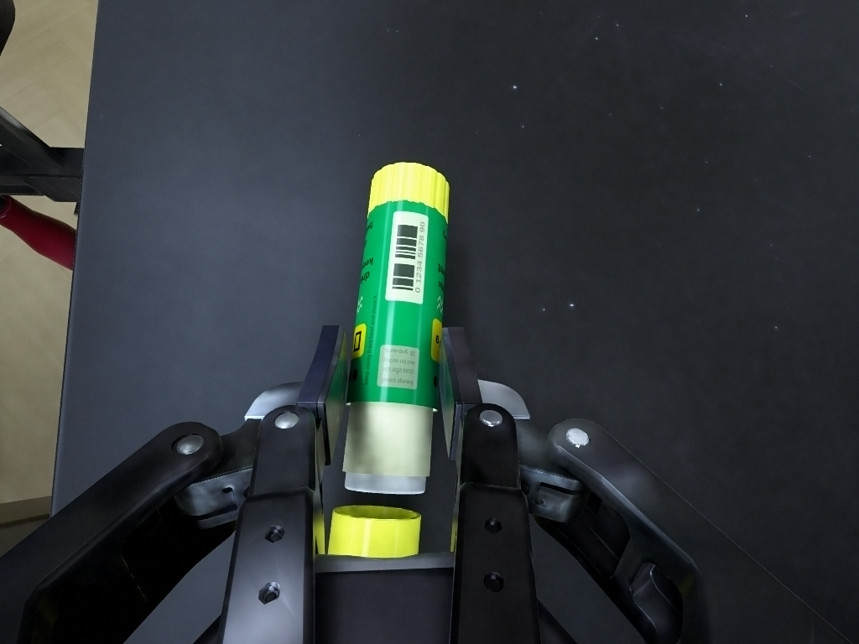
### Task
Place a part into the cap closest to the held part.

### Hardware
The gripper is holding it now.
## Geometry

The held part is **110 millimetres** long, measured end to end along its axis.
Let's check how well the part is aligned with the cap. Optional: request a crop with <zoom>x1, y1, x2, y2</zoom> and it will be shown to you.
<zoom>150, 220, 570, 640</zoom>
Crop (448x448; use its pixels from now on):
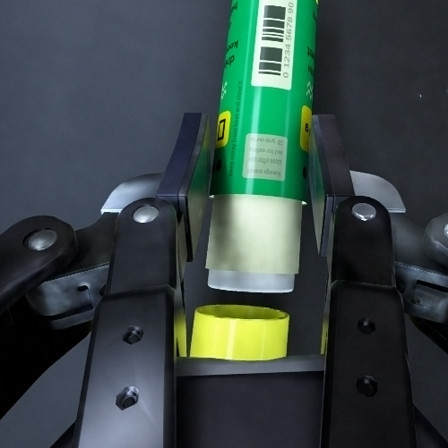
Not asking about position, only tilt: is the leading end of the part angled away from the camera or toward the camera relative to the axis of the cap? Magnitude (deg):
Toward, 1.8°
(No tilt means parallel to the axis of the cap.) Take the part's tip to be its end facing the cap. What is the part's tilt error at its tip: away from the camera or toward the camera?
The tip is off by 1.8° toward the camera.
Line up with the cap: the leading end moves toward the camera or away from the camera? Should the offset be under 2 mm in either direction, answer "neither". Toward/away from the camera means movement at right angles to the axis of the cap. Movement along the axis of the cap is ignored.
Away
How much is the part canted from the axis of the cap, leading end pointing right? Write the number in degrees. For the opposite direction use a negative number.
0.7
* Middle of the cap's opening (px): (242, 311)
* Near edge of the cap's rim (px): (241, 319)
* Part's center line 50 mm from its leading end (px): (264, 122)
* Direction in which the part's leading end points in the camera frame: [-0.06, 0.95, -0.31]
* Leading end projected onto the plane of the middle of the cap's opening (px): (247, 324)
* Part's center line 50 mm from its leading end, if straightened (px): (266, 121)
